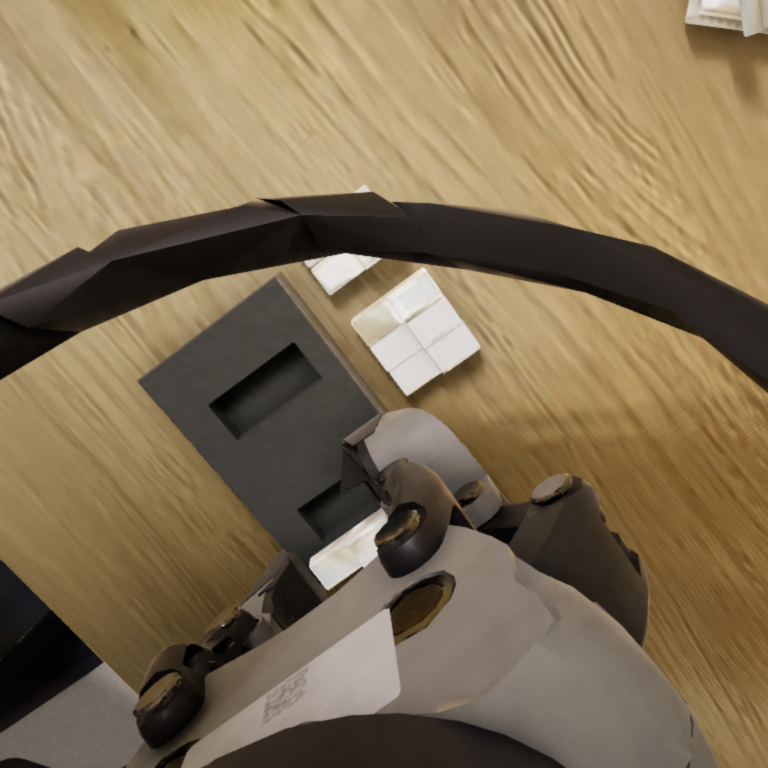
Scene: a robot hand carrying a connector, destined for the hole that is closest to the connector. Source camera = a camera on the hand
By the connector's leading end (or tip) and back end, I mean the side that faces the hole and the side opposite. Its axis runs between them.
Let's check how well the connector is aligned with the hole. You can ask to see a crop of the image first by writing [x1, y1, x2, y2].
[220, 420, 450, 650]
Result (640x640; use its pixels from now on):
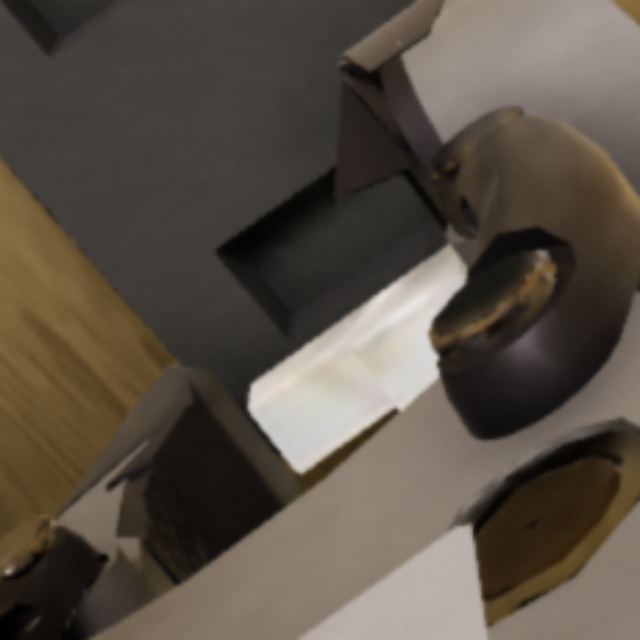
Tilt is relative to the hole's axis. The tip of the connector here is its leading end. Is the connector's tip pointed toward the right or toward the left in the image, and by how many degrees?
Toward the left, 2°
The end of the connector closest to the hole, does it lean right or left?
It leans left.
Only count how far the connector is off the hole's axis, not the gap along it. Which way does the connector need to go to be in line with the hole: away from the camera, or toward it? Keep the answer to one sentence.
It needs to go toward the camera.
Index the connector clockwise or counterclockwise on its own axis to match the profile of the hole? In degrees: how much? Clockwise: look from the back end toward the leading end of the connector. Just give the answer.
Counterclockwise, 1 deg
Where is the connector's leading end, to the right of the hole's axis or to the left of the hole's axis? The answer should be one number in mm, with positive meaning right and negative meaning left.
1.5
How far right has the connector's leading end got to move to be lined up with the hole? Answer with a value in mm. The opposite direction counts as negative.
-1.5
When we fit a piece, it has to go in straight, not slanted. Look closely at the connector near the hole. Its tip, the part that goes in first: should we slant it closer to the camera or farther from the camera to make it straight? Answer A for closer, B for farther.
A
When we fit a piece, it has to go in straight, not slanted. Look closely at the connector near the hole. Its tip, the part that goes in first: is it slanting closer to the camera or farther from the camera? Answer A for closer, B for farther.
B
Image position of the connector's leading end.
(376, 345)
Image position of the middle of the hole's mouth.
(366, 218)
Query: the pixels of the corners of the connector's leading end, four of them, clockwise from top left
(248, 384), (453, 239), (503, 306), (300, 450)
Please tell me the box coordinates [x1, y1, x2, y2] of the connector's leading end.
[248, 239, 503, 450]
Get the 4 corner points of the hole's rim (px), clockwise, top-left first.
(212, 251), (446, 89), (521, 185), (290, 342)
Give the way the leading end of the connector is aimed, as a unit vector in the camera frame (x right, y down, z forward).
[-0.07, -0.14, 0.99]
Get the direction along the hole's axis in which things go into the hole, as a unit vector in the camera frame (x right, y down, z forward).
[-0.03, -0.26, 0.96]
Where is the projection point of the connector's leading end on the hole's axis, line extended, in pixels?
(365, 242)
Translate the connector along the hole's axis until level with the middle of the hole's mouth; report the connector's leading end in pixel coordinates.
(377, 318)
